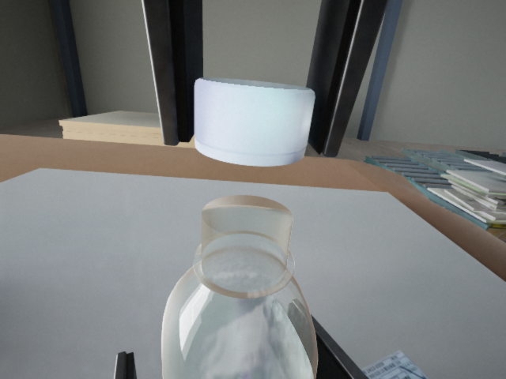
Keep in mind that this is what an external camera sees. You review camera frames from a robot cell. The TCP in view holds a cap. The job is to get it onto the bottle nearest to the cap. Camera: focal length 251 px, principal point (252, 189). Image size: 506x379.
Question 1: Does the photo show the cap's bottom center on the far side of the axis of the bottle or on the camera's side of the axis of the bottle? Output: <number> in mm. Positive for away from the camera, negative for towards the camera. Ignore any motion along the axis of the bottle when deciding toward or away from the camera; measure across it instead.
+4.7

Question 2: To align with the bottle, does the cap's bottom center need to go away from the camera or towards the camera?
towards

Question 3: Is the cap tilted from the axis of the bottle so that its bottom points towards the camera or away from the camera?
away

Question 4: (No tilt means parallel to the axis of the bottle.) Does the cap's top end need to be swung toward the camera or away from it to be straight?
The top end needs to be swung away from the camera.

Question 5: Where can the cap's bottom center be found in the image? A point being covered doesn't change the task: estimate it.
(250, 147)

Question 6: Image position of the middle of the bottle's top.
(247, 212)

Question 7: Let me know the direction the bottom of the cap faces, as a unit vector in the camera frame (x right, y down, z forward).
[-0.09, 0.90, 0.43]

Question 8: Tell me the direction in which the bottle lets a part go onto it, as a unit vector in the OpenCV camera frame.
[-0.07, 0.93, 0.37]

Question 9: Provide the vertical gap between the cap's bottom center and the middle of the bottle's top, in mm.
23.1 mm

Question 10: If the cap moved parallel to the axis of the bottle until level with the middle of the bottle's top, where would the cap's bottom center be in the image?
(245, 207)

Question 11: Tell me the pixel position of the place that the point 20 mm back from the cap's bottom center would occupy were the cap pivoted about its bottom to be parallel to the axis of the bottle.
(254, 84)

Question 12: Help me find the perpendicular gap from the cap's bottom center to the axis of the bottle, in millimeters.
4.8 mm
